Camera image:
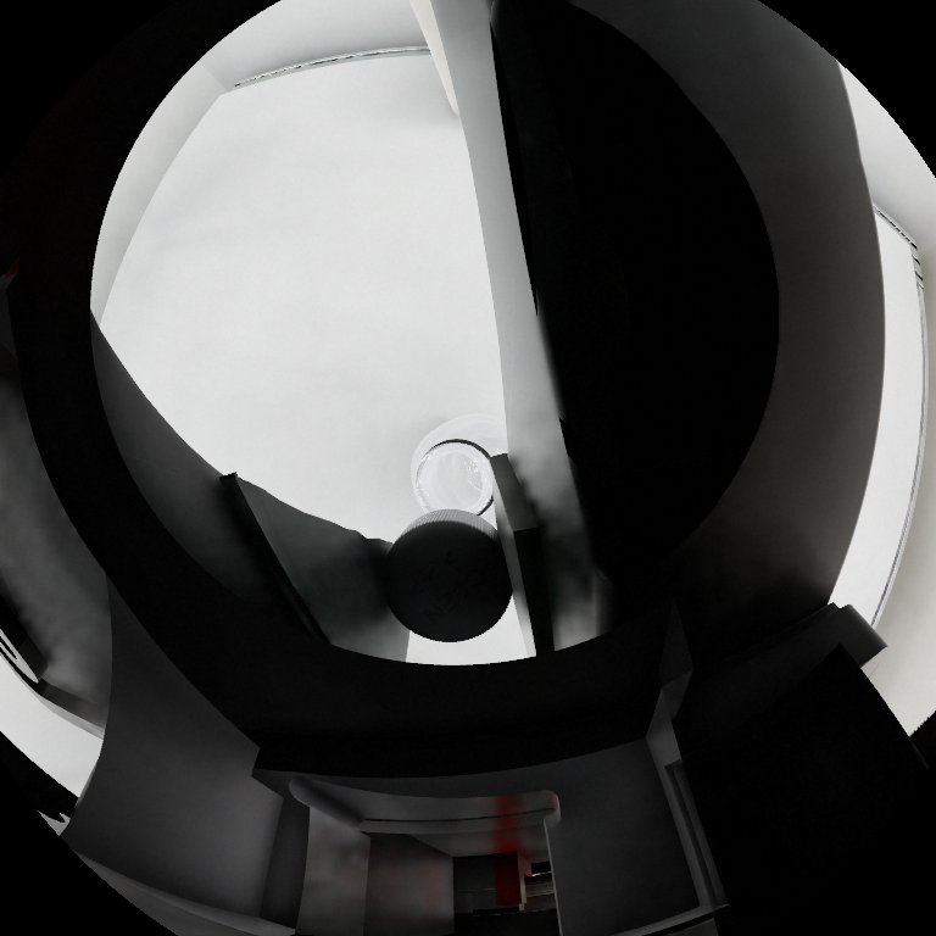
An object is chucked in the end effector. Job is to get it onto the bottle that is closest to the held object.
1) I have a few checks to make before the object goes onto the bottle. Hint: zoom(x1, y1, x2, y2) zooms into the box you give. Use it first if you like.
zoom(340, 390, 600, 650)
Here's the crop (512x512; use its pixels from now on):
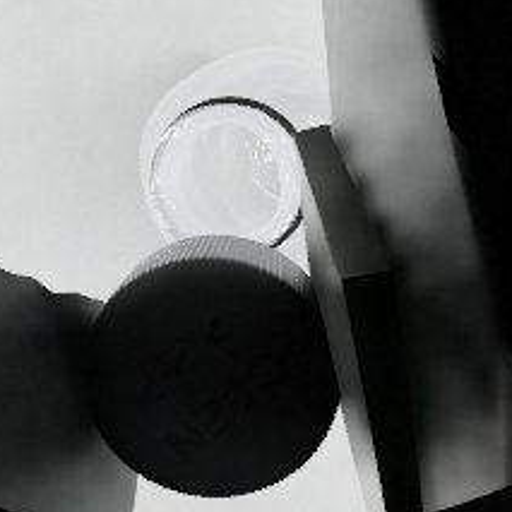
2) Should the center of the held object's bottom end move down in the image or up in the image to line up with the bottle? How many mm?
18 mm up
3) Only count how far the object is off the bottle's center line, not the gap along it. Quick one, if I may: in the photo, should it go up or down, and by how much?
Up, 18 mm
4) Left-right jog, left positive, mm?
6 mm
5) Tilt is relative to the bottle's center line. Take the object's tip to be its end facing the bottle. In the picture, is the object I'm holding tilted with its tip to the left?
Yes
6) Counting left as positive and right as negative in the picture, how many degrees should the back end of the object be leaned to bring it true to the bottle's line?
6°
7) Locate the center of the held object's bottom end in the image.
[218, 348]
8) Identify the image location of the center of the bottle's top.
[215, 186]
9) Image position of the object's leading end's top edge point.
[217, 234]
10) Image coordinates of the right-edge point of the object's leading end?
[335, 348]
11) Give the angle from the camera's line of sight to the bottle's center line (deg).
12
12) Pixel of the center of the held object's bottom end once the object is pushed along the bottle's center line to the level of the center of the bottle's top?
[253, 295]
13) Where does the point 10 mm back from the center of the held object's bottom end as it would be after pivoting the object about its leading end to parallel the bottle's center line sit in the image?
[202, 373]
